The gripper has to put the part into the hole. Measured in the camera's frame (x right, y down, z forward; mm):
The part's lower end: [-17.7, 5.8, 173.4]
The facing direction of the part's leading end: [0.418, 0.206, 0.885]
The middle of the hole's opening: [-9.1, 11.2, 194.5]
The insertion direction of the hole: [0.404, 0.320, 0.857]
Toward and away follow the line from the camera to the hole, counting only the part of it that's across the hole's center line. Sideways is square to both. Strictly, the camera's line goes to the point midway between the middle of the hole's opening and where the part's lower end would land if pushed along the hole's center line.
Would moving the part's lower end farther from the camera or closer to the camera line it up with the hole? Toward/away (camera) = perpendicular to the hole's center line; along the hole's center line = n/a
farther
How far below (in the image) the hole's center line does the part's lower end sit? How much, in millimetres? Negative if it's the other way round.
1.4
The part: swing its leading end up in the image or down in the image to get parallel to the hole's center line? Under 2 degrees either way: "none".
down
